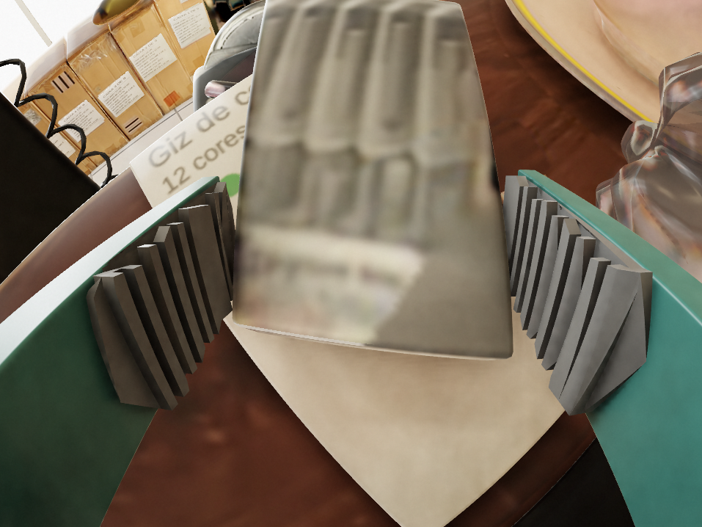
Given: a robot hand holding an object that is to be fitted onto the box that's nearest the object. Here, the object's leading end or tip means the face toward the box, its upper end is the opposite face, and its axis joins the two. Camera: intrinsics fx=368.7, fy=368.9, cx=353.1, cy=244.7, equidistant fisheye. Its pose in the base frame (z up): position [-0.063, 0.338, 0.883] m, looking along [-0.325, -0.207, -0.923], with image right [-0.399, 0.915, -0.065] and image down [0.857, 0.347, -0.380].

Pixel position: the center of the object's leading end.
[369, 164]
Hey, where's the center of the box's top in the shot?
[328, 243]
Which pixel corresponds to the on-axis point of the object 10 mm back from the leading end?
[368, 146]
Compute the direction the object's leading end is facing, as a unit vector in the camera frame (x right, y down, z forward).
[0.07, 0.20, 0.98]
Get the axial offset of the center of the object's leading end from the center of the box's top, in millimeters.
23.5
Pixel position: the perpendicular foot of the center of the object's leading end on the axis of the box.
[316, 206]
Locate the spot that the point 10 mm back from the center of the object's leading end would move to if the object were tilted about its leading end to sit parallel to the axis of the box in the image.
[368, 140]
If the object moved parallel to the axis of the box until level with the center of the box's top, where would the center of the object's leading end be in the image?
[371, 206]
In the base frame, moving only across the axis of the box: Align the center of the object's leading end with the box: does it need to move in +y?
No
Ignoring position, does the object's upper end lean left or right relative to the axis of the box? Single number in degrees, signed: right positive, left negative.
-2
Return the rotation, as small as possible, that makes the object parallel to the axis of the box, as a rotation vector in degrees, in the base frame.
[4, -10, 0]
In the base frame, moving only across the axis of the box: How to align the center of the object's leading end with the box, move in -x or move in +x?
+x
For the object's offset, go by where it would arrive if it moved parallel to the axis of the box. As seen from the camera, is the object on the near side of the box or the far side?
far
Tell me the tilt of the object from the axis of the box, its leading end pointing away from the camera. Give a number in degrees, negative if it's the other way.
11
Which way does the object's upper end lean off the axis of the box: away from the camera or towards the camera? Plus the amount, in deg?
11° towards
